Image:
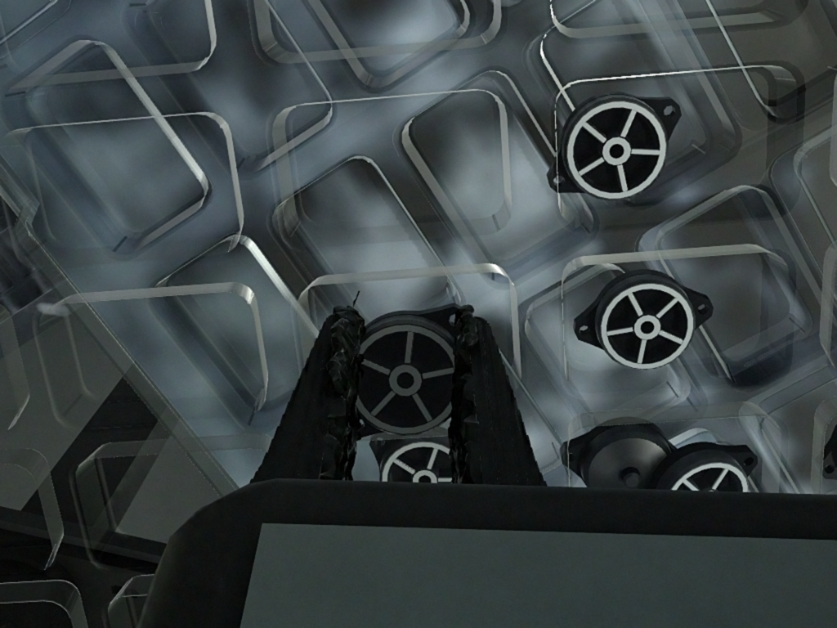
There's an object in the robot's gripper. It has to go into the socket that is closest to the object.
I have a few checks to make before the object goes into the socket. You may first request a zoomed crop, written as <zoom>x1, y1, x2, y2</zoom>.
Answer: <zoom>210, 90, 600, 480</zoom>
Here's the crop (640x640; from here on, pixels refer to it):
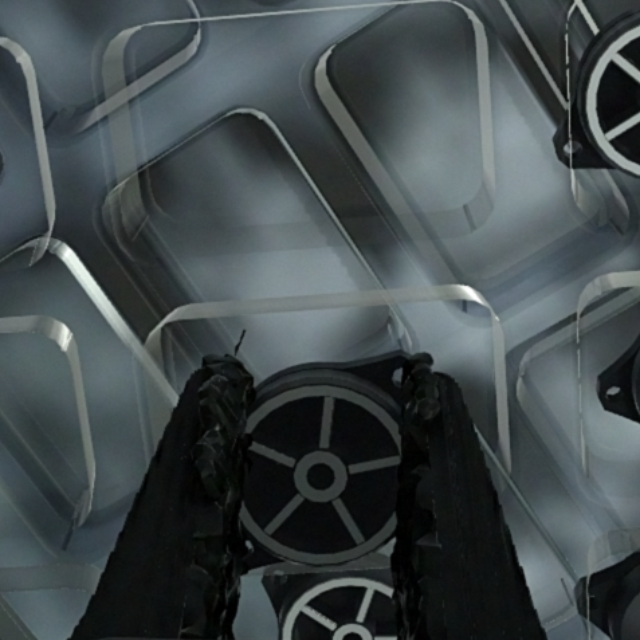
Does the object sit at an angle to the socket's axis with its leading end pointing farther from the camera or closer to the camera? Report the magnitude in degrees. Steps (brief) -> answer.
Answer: If it were straight, the object would be seen about 24° from end-on
It's seen about 16° from end-on
Its tail end leans 24 - 16 = 8° closer to the camera, so its leading end points farther from the camera
So: Farther, 8 degrees
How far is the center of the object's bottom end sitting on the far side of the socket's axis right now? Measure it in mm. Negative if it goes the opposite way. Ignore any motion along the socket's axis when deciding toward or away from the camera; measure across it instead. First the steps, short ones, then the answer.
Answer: Leading end at x=322, y=457, socket at x=327, y=418
Gap along the axis ≈ 28.2 mm
Pushed straight in, it lands at x=332, y=357
Its miss has a component of 61.8 px closer to the camera
Scale that way ≈ 8.13 px/mm
Offset = 61.8 / 8.13 = 7.6 mm
So: -7.6
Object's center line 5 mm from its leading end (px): x=321, y=471
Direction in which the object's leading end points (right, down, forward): [0.02, -0.22, 0.98]
